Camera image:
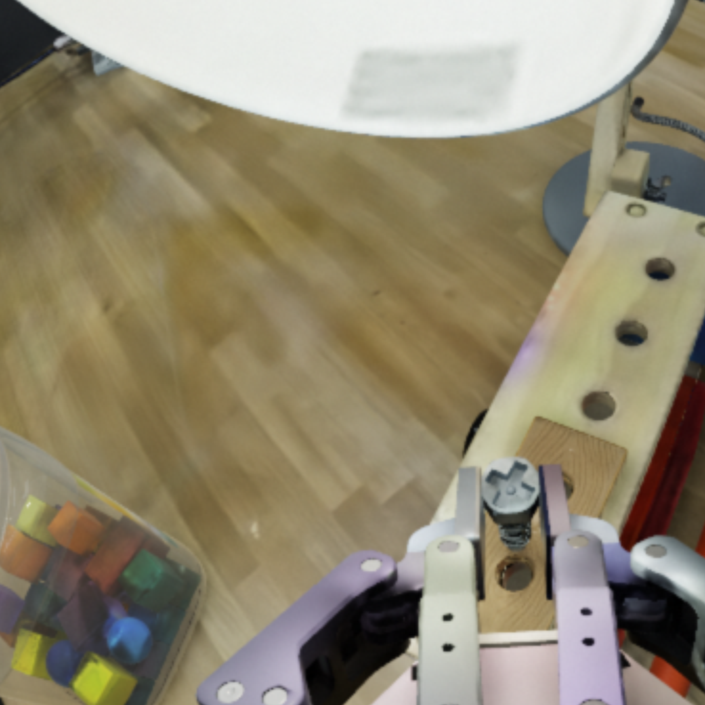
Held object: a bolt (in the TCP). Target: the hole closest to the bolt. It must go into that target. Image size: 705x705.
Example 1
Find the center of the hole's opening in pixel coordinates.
[514, 573]

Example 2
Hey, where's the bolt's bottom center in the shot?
[516, 541]

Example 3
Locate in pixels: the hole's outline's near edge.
[520, 590]

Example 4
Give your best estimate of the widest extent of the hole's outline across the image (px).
37

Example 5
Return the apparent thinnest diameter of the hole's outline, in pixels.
35

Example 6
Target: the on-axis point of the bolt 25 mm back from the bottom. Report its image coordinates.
[513, 516]

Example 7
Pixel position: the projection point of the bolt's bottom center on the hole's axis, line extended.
[513, 571]

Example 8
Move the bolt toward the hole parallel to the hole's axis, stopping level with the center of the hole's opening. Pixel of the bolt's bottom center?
[517, 544]

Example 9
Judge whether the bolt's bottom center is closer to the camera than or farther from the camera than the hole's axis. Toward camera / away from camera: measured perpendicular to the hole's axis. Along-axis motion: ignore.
farther

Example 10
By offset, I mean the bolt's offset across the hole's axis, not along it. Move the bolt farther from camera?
No

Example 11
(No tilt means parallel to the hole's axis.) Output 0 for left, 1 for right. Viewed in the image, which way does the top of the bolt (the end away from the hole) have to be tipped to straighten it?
0

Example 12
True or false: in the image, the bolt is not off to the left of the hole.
True

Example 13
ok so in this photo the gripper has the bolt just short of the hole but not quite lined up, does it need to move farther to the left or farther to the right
farther to the left
